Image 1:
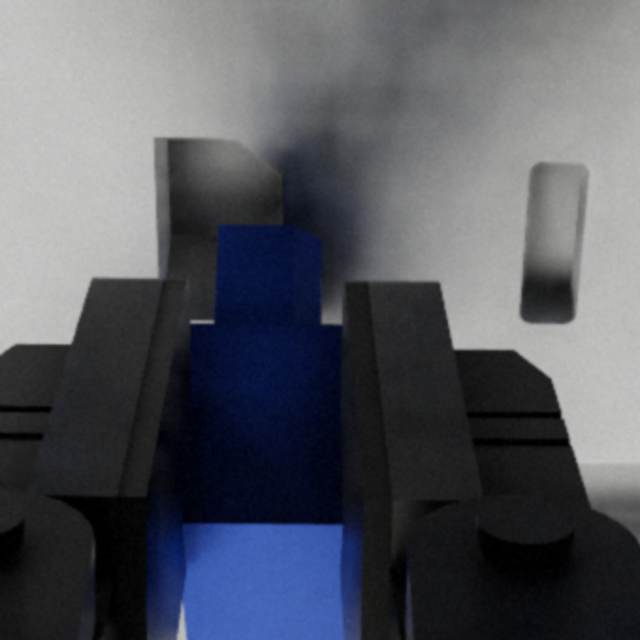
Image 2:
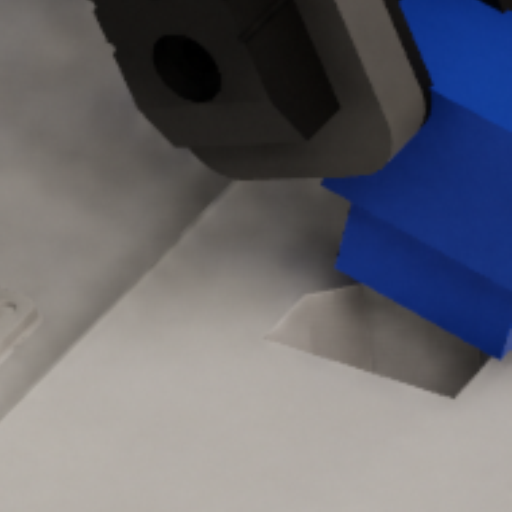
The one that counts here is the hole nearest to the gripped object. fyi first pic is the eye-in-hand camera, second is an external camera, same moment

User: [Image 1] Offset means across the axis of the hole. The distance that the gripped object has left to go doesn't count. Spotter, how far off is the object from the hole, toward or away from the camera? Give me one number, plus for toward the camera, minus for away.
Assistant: -3 mm
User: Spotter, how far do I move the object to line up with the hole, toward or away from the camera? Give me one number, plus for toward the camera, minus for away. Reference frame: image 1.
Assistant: +3 mm
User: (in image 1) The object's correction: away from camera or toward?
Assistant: Toward the camera.
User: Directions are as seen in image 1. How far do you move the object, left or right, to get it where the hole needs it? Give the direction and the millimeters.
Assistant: 4 mm left
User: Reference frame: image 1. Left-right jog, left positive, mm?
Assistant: 4 mm
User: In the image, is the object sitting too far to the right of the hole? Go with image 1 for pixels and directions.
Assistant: Yes
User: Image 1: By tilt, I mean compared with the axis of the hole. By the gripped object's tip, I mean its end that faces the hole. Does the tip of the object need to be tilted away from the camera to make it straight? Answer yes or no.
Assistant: yes
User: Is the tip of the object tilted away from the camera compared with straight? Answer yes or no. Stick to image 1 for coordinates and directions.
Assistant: no
